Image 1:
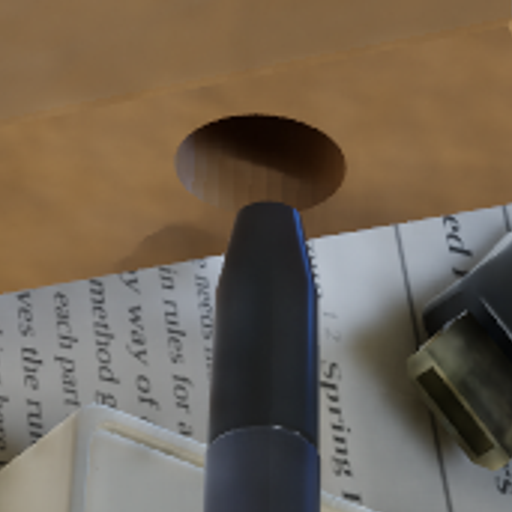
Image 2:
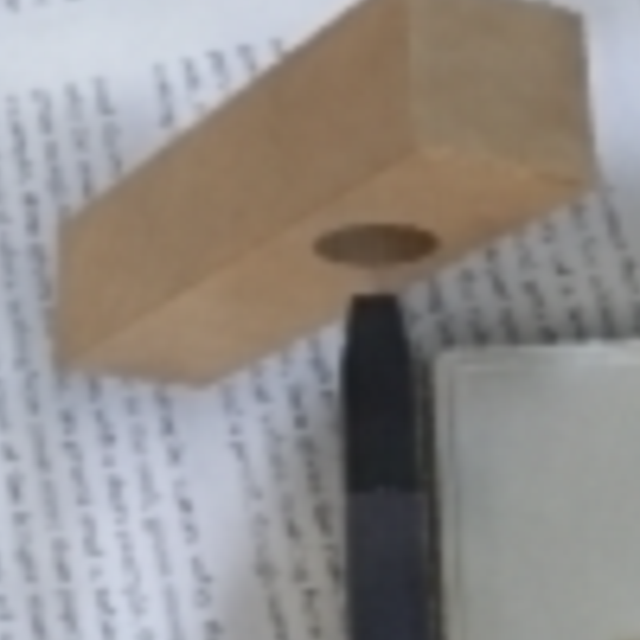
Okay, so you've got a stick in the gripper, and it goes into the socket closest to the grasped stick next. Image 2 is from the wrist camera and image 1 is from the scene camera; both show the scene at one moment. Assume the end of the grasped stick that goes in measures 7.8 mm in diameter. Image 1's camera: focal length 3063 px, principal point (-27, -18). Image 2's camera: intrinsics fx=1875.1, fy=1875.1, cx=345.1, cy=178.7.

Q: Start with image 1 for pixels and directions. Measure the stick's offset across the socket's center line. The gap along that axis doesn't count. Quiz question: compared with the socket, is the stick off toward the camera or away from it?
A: Toward it
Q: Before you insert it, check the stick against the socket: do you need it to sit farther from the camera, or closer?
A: Farther
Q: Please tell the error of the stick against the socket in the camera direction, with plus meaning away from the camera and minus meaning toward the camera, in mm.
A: -1.9 mm
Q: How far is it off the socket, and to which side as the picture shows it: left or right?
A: 0.8 mm to the right
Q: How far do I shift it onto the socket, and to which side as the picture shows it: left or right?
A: 0.8 mm to the left
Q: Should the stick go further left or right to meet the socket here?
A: left
